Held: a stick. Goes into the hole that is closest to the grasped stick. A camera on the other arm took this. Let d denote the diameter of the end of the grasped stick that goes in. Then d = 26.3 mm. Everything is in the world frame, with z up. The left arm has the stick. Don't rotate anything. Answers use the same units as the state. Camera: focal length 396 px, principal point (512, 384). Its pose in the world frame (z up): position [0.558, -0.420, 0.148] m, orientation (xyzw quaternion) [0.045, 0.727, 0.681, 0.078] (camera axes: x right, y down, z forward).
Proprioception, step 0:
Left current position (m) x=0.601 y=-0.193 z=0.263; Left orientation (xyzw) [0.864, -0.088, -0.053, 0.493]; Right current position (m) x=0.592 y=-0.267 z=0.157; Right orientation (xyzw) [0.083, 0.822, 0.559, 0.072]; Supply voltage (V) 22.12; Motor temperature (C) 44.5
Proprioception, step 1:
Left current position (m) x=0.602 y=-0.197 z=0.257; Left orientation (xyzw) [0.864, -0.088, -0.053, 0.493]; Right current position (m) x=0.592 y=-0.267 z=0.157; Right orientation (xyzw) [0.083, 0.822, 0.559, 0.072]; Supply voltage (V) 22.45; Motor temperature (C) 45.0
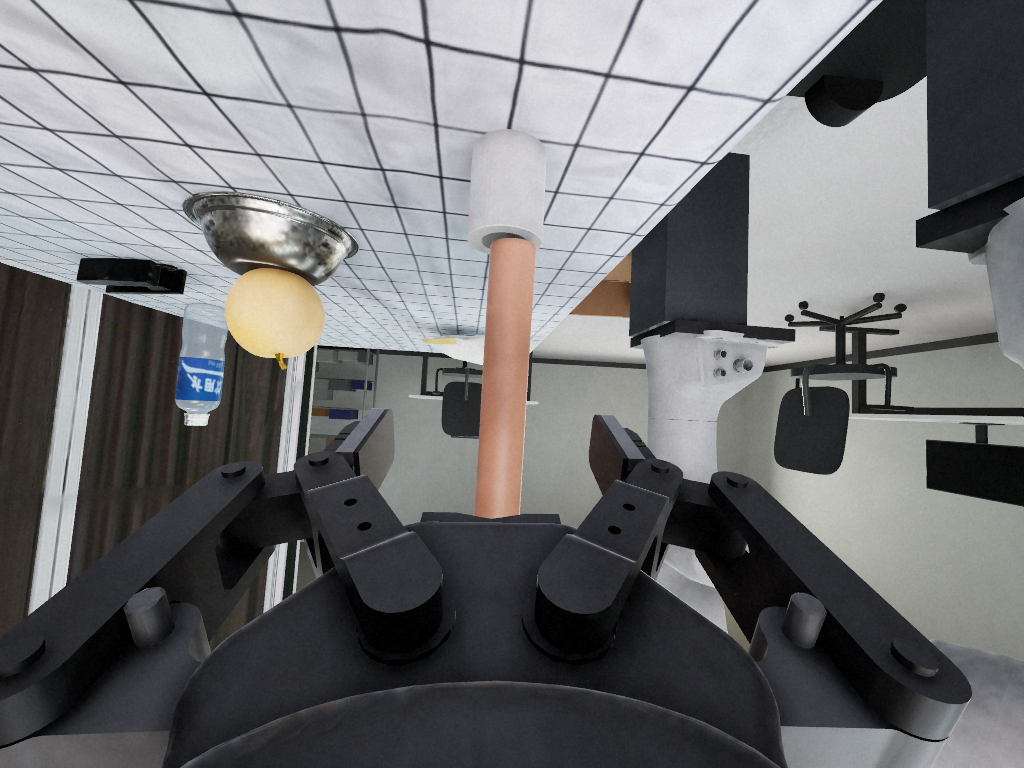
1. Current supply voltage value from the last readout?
22.45 V
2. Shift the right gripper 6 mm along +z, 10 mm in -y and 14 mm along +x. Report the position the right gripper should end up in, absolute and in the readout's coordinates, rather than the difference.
x=0.606 y=-0.277 z=0.163
